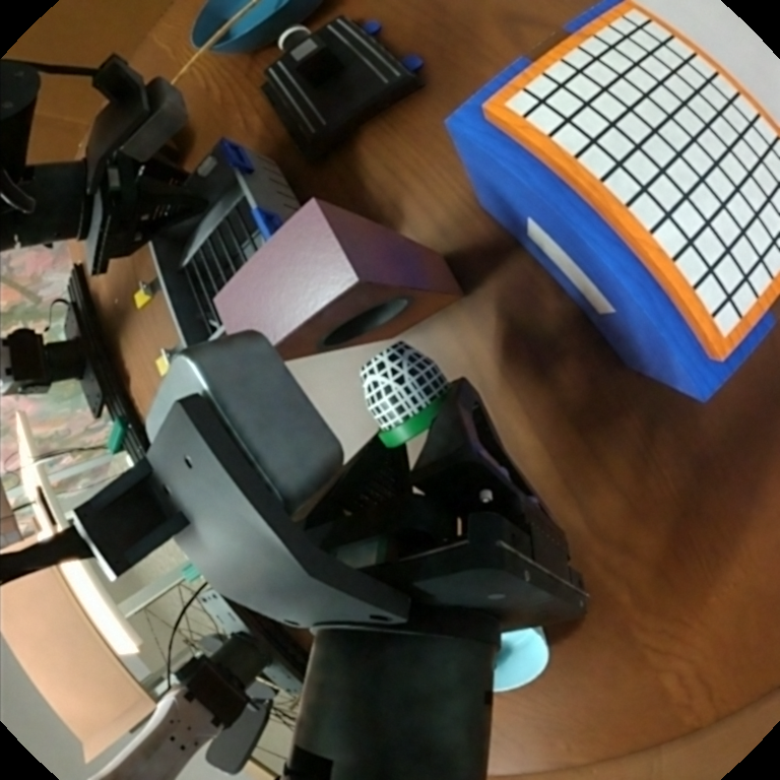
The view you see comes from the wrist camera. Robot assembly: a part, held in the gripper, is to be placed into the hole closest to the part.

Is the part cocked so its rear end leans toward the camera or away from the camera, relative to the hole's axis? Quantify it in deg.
away, 2 degrees
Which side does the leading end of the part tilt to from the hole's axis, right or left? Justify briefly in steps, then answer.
Leading end at x=380, y=355
30 mm back along its center line: x=416, y=407
If it were straight, that would be at x=409, y=411
The difference has a component of 8.2 px right
At about 2.11 px/mm, that's 8.2 / 2.11 = 3.9 mm
Its rear end leans asin(3.9 / 30) = 7° that way, so its leading end points left
Answer: left
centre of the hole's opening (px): x=365, y=323
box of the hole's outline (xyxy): [323, 299, 407, 345]
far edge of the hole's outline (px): x=369, y=330
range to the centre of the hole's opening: 16.8 cm
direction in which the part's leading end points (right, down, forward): [-0.57, -0.82, -0.02]
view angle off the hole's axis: 78 degrees
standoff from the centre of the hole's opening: 16.6 mm
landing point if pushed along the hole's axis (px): x=365, y=324
